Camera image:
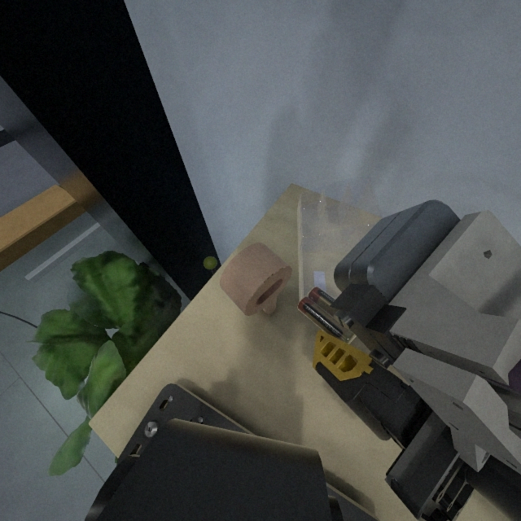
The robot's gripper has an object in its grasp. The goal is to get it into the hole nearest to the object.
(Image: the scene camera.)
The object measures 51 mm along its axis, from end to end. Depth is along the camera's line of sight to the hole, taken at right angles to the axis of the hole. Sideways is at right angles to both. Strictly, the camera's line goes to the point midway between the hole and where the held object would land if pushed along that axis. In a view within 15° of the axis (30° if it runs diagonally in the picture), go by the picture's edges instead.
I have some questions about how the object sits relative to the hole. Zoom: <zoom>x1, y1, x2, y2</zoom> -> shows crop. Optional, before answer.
<zoom>230, 250, 370, 390</zoom>
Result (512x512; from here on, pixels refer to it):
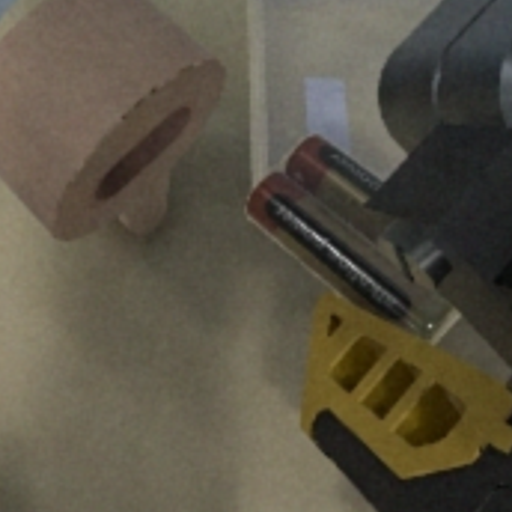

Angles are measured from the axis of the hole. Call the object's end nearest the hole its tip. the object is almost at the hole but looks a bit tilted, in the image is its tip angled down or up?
its tip is angled down.

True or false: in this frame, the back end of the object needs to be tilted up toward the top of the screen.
False

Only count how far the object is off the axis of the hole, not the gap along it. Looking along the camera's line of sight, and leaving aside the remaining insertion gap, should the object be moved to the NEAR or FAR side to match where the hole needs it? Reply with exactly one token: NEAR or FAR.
NEAR

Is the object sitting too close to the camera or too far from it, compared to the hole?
Too far

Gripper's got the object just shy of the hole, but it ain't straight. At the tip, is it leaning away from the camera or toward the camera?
Away

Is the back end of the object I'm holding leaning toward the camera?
Yes.

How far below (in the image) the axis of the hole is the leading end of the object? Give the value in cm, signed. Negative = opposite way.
-2.01

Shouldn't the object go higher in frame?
No
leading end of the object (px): (279, 170)
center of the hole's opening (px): (144, 153)
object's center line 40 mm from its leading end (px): (416, 278)
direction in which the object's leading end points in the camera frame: [-0.63, -0.50, 0.59]
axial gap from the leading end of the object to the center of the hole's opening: 2.51 cm
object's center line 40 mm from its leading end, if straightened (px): (411, 288)
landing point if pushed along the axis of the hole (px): (206, 105)
